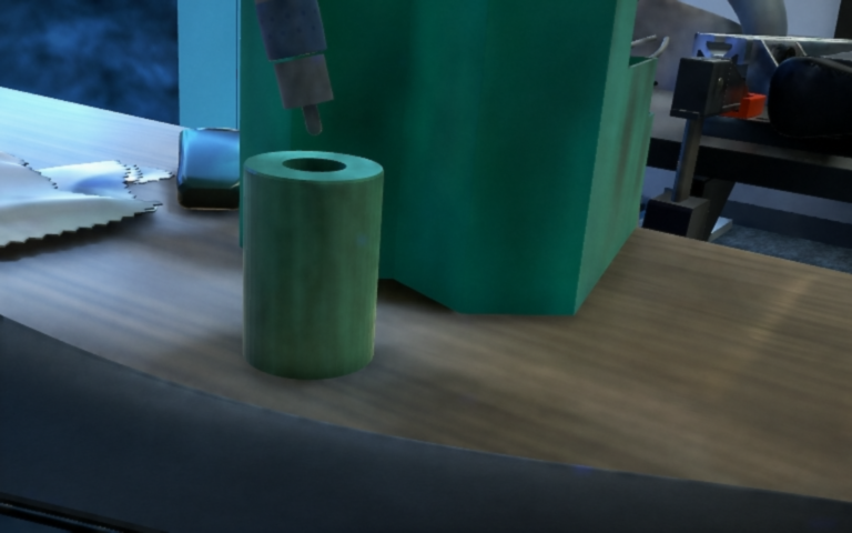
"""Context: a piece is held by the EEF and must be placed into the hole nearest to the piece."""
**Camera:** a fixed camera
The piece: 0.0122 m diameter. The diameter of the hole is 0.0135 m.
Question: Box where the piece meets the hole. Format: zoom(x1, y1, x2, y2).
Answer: zoom(210, 0, 460, 250)
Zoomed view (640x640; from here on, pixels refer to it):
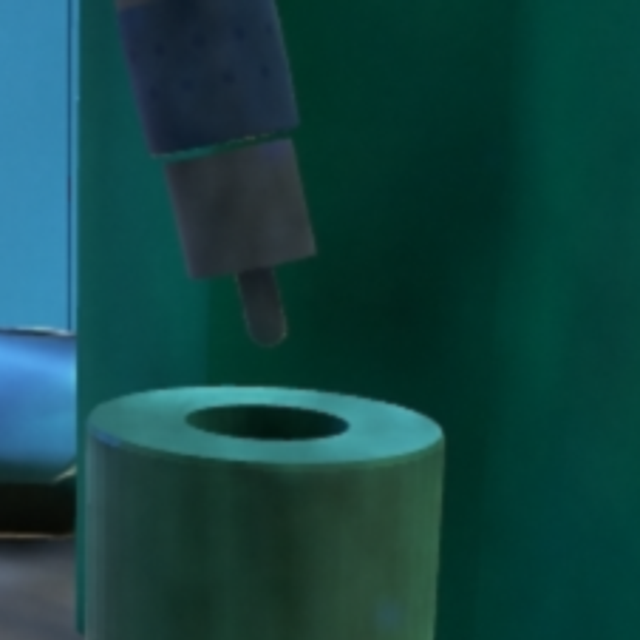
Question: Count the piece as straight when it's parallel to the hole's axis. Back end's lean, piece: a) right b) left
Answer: b
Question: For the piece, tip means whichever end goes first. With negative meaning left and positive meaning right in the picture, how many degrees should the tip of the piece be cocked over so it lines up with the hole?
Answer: -15°
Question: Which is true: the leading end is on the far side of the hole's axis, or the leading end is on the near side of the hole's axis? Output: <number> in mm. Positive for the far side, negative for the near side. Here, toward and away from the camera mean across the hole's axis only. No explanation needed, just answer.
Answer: -1.6
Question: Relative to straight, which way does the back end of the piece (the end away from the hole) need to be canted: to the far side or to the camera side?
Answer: Camera side
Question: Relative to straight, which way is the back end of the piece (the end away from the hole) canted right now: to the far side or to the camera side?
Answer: Far side
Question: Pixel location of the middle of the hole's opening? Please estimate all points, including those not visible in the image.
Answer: (267, 422)
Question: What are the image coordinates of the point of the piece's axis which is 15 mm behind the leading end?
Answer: (228, 157)
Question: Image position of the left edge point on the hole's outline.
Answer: (184, 418)
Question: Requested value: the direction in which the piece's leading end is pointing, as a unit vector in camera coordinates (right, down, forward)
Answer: [0.19, 0.95, 0.25]
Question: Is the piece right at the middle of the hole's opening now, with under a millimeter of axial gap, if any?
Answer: no
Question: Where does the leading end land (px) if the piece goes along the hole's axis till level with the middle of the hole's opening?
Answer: (268, 426)
